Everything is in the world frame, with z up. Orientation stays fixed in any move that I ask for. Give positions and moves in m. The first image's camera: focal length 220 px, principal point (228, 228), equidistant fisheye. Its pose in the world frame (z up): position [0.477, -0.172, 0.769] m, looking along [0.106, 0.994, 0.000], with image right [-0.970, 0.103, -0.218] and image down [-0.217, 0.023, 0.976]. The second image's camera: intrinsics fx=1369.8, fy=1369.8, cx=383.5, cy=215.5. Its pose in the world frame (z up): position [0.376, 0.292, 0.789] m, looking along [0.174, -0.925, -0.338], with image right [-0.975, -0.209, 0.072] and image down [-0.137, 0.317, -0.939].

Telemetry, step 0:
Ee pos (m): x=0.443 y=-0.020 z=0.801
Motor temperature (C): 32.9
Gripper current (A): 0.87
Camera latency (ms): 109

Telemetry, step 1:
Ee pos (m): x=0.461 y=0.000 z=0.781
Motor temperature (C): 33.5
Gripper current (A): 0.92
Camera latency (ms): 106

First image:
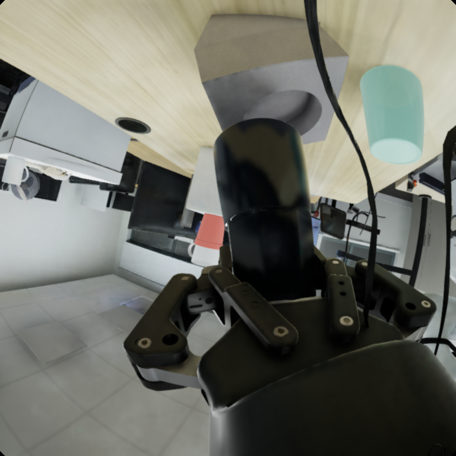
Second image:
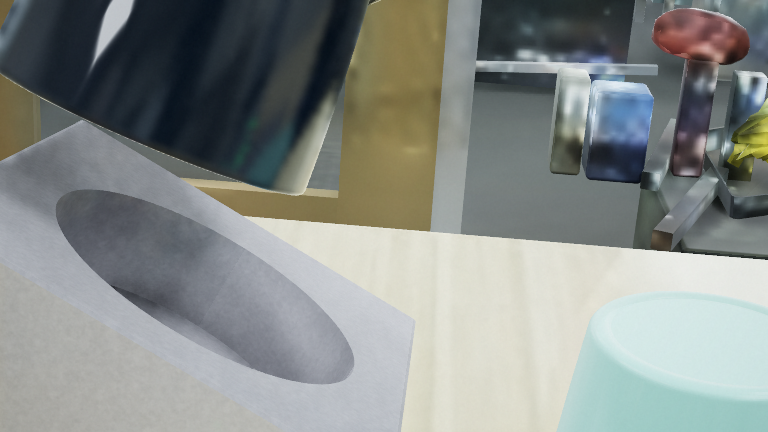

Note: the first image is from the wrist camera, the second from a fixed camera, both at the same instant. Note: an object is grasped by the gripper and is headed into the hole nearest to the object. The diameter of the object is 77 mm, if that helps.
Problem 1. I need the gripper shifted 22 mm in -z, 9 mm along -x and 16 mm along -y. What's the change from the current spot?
x=-0.009 y=-0.016 z=-0.022
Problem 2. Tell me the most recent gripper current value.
0.92 A
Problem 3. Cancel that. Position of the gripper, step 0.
x=0.443 y=-0.020 z=0.801
